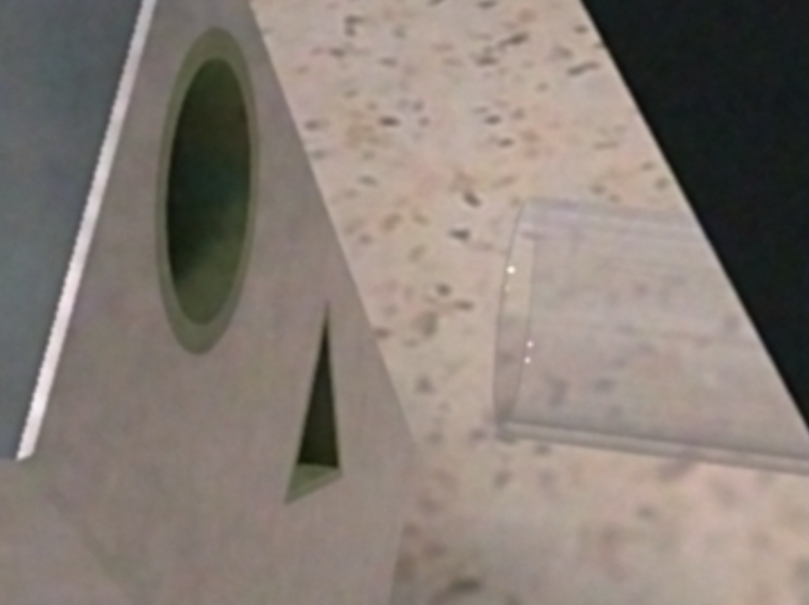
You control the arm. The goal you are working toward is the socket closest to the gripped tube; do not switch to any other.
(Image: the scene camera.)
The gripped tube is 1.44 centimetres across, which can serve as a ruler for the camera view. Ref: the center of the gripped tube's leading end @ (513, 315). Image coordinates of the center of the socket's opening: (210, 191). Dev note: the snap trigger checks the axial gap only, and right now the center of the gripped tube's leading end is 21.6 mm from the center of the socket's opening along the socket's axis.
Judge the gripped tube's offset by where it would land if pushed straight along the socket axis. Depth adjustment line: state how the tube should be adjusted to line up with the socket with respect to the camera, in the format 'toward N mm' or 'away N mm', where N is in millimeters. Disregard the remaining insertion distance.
away 7 mm
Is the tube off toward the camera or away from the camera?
toward the camera
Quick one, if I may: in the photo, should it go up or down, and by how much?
Up, 6 mm
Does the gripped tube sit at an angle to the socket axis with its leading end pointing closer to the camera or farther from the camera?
Closer
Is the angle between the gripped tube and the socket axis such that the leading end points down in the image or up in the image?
Up
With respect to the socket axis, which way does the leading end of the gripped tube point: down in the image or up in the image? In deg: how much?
2° up
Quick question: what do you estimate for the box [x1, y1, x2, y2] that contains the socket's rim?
[165, 57, 250, 325]
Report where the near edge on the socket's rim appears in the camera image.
(166, 185)
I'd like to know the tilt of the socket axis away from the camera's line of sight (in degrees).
72
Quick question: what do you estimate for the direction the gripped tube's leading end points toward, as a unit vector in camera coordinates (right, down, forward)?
[-0.98, -0.11, 0.18]
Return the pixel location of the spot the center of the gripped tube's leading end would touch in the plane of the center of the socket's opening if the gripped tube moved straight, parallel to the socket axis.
(168, 288)
